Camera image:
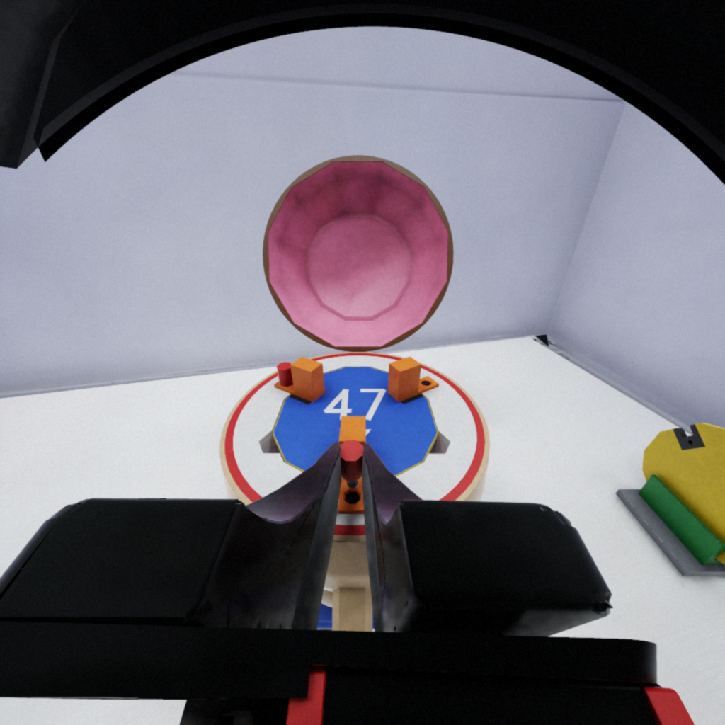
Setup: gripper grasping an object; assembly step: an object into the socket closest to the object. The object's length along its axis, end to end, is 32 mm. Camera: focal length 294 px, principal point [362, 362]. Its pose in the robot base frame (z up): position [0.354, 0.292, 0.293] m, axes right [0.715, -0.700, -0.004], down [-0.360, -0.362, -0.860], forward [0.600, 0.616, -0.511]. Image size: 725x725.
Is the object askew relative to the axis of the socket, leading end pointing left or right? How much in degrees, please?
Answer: 0°
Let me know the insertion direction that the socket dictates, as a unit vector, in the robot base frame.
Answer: [0.00, 0.00, -1.00]
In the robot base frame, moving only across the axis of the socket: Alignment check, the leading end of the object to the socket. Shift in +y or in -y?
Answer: -y
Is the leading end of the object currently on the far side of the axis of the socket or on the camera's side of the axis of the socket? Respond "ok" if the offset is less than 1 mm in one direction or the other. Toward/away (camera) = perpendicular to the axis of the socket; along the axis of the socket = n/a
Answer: Far side
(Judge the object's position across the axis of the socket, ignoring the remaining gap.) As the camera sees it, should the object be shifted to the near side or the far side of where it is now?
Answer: the near side
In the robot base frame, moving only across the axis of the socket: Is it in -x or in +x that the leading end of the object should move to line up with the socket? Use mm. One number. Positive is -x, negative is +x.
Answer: +3.2
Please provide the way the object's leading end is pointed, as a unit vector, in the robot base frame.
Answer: [0.07, 0.07, -1.00]
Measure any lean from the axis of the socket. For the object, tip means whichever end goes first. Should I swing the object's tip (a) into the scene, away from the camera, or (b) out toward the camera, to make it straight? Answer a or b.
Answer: b
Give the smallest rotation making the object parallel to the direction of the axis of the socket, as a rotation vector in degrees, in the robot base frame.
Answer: [-4, 4, 0]
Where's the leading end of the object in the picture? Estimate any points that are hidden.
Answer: [352, 487]
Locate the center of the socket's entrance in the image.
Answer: [352, 496]
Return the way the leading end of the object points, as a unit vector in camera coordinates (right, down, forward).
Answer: [0.00, 0.81, 0.59]
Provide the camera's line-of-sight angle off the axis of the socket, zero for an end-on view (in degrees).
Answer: 35°
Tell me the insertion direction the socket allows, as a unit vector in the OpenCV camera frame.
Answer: [0.00, 0.86, 0.51]
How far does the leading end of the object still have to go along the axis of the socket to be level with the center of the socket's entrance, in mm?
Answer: 1.4 mm
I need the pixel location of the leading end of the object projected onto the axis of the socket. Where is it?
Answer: [352, 494]
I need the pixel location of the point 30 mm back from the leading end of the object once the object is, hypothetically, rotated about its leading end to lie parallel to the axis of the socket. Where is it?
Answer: [351, 447]
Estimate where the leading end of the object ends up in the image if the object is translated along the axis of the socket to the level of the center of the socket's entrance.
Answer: [352, 488]
